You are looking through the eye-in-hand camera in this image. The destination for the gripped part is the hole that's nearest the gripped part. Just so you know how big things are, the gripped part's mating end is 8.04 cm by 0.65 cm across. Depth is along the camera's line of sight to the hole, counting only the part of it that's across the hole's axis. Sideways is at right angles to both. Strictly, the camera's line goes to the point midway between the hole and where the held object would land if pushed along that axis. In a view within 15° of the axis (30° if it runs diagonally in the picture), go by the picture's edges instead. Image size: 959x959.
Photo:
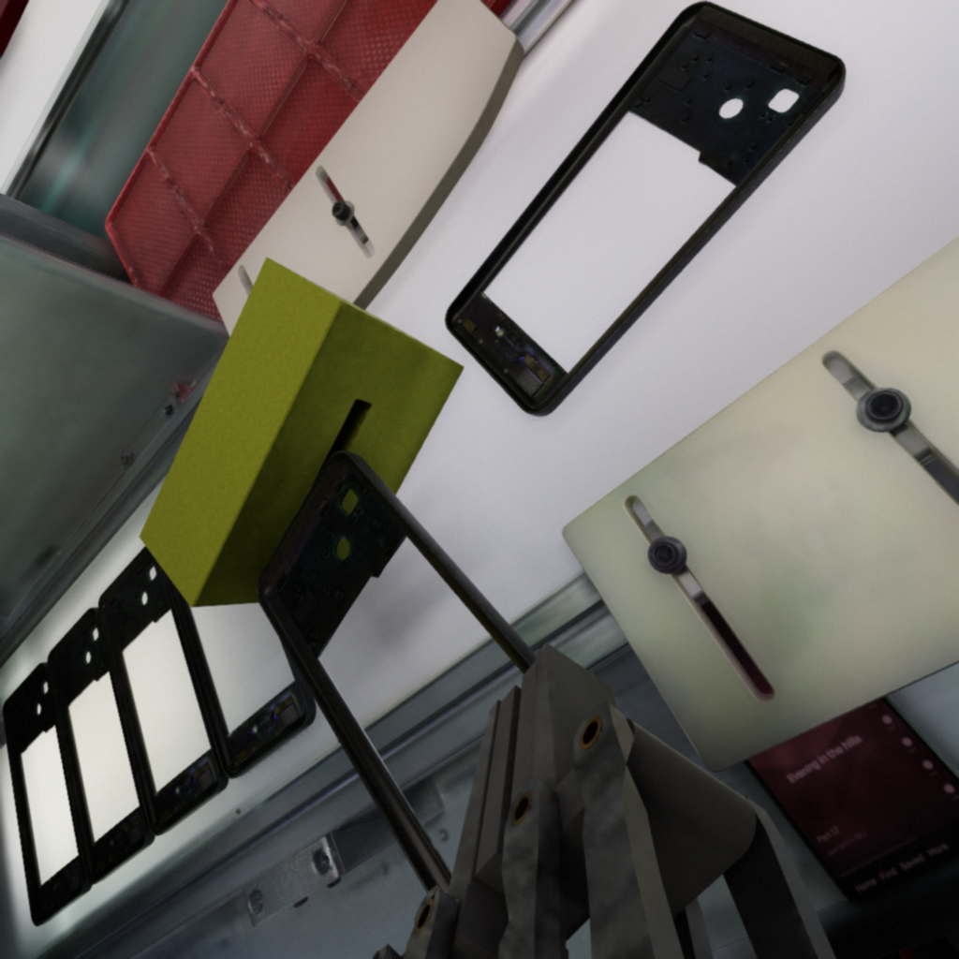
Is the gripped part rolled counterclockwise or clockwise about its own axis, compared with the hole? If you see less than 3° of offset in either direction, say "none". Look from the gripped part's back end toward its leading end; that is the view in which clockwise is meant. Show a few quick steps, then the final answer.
Across its leading end, its midline runs from [261, 581] to [338, 451]
Matched to the hole, that would run from [259, 581] to [340, 452]
So it's rolled about 2° counterclockwise
So: none
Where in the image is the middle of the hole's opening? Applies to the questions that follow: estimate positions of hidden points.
[321, 484]
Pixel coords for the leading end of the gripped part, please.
[298, 518]
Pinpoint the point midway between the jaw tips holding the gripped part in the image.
[549, 705]
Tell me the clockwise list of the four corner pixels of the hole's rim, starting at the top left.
[356, 398], [372, 403], [290, 563], [272, 563]
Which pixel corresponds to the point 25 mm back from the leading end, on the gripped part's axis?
[326, 557]
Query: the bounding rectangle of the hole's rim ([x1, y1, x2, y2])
[272, 398, 372, 563]
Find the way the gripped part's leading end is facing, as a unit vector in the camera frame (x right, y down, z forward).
[-0.61, -0.59, 0.53]
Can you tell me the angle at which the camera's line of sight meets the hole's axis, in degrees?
48°
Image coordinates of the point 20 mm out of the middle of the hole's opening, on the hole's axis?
[348, 508]
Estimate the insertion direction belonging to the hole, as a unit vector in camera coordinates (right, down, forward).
[-0.70, -0.50, 0.50]
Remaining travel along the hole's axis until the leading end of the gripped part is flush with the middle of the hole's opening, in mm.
7.3 mm
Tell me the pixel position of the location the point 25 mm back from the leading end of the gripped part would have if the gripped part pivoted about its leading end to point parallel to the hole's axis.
[332, 551]
